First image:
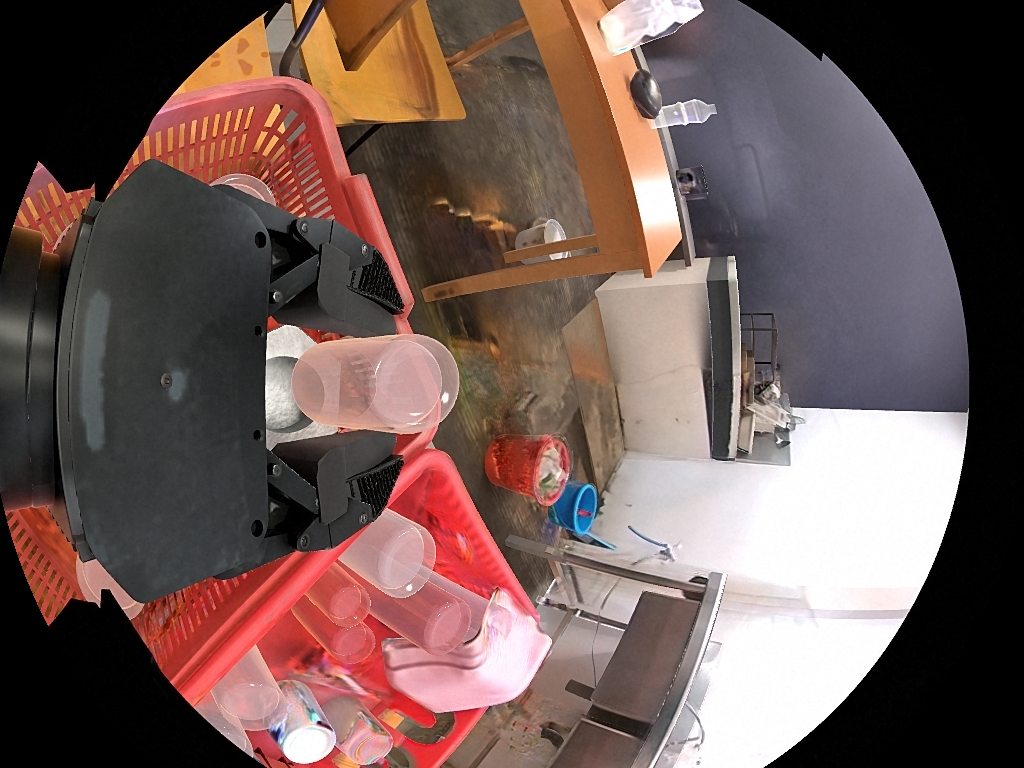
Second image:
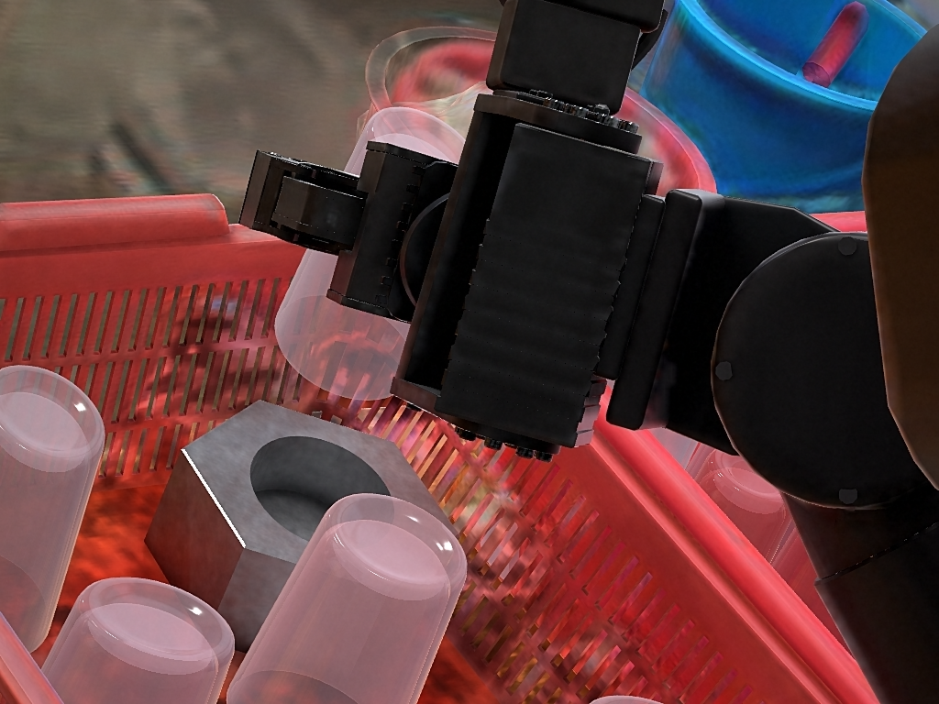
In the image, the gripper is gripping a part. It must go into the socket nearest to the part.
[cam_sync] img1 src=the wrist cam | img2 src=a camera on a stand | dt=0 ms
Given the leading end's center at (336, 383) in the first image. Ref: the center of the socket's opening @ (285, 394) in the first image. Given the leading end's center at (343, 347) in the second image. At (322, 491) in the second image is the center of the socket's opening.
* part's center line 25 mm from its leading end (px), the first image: (353, 383)
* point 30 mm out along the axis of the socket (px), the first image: (298, 397)
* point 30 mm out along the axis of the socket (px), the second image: (349, 430)
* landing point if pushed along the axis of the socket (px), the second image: (297, 454)
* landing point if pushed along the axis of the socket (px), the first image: (308, 381)
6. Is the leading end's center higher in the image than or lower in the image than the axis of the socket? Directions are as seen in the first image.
higher
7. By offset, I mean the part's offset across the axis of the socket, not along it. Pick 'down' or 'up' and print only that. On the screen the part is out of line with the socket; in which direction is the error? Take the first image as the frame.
up
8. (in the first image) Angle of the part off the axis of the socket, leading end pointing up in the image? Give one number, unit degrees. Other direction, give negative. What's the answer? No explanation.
0
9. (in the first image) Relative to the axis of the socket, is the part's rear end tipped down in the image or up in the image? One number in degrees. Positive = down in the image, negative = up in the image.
0
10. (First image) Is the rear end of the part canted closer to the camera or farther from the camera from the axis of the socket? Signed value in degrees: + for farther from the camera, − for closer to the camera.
-2
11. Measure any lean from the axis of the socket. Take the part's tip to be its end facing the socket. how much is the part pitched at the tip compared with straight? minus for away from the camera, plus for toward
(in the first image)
-2°
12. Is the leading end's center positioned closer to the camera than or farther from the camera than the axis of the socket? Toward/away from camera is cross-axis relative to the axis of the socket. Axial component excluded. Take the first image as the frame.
farther
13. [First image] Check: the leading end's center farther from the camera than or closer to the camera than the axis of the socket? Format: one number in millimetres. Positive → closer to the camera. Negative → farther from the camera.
-18.7
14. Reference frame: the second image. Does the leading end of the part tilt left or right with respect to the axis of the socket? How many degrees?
0°
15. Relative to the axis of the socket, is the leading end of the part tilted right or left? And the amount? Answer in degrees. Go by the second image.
0°
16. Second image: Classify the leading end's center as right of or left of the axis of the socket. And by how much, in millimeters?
14.5 mm left
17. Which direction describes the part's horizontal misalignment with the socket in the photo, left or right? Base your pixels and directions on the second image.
Left
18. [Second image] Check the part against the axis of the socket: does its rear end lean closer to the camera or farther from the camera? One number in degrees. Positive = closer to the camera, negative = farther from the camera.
2
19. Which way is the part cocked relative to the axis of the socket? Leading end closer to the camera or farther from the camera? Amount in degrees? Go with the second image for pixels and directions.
2° farther
